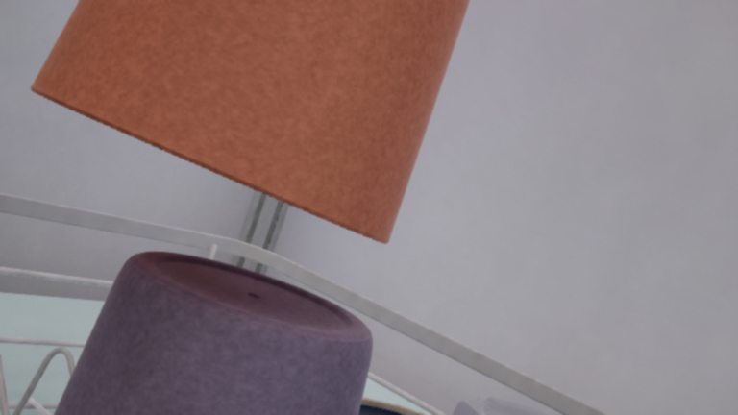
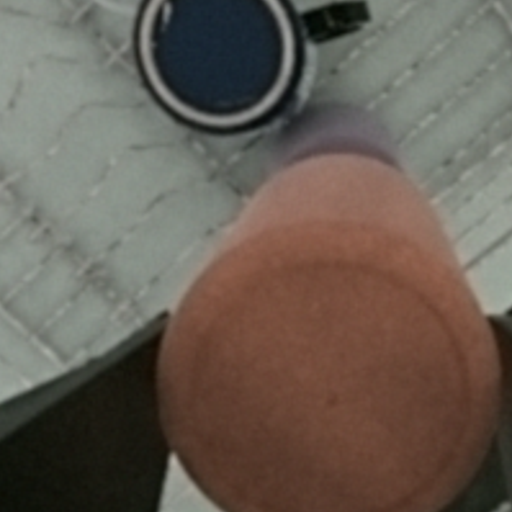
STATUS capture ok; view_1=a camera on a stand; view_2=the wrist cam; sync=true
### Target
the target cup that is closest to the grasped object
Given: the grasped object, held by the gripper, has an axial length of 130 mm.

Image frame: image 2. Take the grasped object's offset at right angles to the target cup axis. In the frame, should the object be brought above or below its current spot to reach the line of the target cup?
Above
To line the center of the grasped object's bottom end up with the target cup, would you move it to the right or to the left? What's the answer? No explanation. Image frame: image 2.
Right
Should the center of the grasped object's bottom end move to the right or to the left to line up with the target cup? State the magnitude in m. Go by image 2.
Right, 0.0021 m
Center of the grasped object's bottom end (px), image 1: [215, 170]
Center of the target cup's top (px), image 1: [255, 291]
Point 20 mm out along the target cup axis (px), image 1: [282, 210]
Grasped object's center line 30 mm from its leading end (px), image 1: [267, 52]
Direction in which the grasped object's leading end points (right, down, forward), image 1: [-0.40, 0.92, -0.02]
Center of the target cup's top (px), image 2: [343, 209]
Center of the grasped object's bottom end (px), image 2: [340, 264]
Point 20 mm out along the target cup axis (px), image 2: [345, 219]
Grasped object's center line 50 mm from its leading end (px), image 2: [337, 294]
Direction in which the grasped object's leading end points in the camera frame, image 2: [0.01, -0.19, 0.98]
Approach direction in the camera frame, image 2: [-0.05, -0.28, 0.96]
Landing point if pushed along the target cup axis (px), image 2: [338, 249]
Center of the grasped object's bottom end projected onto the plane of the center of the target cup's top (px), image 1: [182, 267]
